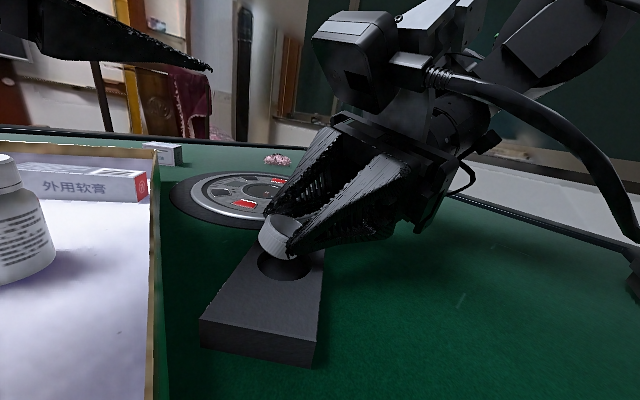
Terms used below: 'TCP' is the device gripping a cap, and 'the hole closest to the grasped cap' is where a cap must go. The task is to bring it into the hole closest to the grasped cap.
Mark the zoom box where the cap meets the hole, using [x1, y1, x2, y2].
[200, 180, 330, 310]
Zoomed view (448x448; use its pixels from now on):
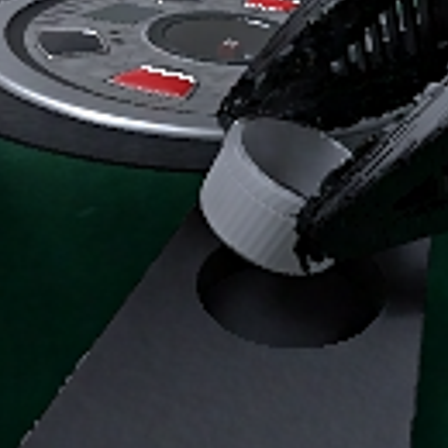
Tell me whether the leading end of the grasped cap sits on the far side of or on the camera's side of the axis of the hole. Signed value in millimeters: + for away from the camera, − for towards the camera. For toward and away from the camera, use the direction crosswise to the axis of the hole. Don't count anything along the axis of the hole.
8
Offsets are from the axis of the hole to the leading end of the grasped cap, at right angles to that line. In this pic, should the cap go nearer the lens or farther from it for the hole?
Nearer
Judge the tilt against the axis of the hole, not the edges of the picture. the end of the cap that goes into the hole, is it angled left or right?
left
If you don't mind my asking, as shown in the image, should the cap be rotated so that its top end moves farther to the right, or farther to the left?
Its top end should move 21° farther to the left.
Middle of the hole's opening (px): [294, 280]
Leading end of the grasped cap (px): [270, 221]
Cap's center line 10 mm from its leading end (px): [293, 182]
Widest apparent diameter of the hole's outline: 191 px
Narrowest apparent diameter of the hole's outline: 121 px
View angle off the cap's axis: 58°
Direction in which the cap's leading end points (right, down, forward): [-0.50, 0.82, 0.27]
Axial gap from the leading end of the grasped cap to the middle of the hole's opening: 7 mm
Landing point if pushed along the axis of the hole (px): [266, 253]
